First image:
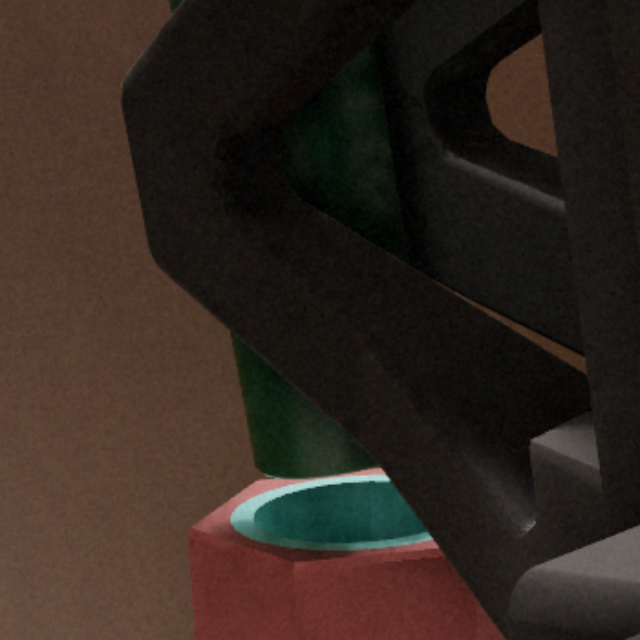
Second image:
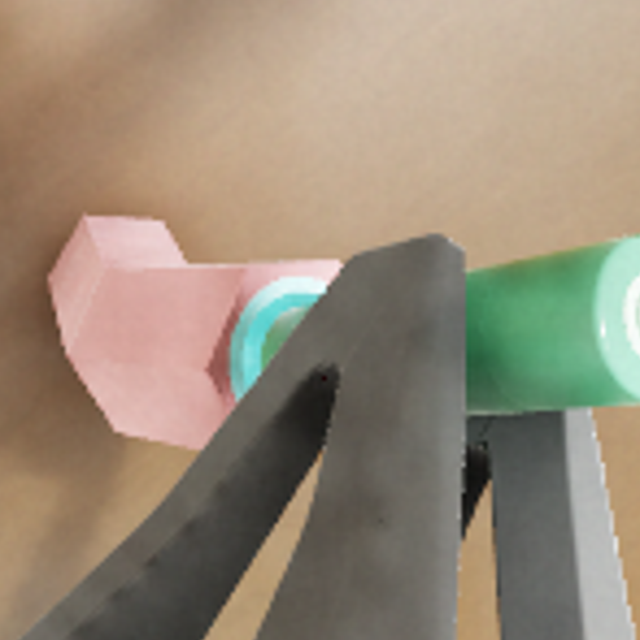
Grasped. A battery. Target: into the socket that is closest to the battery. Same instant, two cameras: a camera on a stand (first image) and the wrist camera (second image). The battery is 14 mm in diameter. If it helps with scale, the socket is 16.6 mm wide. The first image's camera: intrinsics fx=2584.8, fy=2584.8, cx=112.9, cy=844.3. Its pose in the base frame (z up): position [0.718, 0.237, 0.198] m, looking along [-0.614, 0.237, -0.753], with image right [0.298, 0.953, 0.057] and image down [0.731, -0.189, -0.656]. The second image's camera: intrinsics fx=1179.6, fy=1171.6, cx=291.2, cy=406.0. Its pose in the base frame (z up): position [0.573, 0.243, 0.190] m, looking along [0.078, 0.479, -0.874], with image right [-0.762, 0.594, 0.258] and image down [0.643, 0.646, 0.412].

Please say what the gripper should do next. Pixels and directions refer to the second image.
Swing the battery's rear end 7.6 degrees toward the bottom of the picture, pivoting on its leading end. Shift the battery 2.5 mm further from the camera. Then guide it straight in.
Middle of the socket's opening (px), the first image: (358, 510)
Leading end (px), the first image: (346, 456)
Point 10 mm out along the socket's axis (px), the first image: (353, 385)
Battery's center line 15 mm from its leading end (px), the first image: (313, 261)
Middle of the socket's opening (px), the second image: (300, 359)
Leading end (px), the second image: (307, 366)
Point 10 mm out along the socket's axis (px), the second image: (351, 364)
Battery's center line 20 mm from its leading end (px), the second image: (420, 350)
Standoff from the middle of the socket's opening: 5.1 mm
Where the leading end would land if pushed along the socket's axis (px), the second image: (282, 363)
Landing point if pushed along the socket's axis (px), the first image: (349, 520)
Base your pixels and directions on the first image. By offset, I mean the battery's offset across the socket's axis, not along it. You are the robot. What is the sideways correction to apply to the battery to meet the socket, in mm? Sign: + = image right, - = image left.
+0.7 mm
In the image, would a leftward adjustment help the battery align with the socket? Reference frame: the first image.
No
